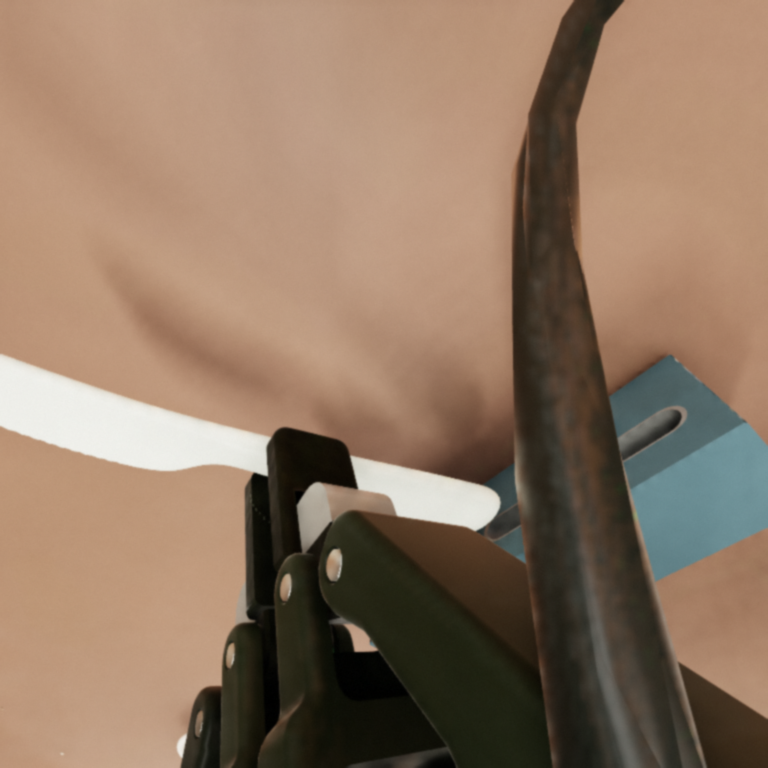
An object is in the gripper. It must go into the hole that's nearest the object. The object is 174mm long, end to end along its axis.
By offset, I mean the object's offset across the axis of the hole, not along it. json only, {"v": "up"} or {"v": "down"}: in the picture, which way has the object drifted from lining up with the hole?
{"v": "down"}
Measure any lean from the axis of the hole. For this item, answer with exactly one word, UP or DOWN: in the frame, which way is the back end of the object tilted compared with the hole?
DOWN
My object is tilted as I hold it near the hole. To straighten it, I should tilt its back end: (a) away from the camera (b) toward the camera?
a
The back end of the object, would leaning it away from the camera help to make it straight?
Yes
